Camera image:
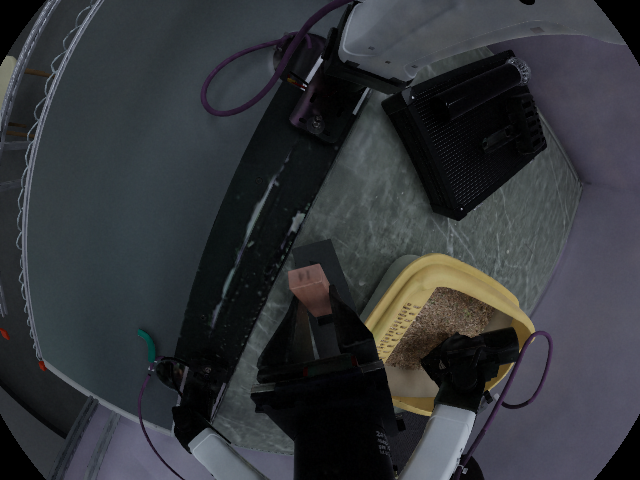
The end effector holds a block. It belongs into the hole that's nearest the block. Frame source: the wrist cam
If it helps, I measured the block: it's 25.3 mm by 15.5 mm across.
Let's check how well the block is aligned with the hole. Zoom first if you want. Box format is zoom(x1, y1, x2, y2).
zoom(290, 230, 410, 350)
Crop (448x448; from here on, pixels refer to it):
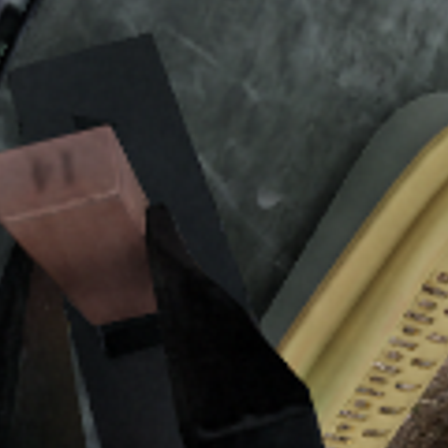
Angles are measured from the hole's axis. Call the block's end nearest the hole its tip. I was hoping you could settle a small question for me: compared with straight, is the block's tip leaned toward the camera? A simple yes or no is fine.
No
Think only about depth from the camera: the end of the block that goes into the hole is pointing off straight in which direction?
Away from the camera
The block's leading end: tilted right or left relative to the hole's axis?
right
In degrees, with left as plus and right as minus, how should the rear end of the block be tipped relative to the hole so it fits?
-8°
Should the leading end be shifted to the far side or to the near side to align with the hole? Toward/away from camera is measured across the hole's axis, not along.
near side
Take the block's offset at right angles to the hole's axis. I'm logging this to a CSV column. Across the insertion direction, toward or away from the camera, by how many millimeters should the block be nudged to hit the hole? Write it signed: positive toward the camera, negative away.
3.2
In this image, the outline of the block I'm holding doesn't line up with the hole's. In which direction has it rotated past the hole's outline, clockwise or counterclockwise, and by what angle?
Clockwise, 6°.
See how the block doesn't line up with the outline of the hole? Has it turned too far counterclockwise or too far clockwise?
clockwise
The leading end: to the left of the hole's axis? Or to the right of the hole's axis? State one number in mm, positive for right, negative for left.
-2.1
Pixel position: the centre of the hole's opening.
[147, 317]
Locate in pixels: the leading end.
[133, 290]
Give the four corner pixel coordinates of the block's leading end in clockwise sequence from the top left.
[83, 273], [174, 252], [185, 306], [91, 327]
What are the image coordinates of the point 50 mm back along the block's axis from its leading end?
[86, 220]
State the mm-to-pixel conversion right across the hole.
3.6
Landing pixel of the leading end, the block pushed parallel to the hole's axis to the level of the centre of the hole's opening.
[137, 308]
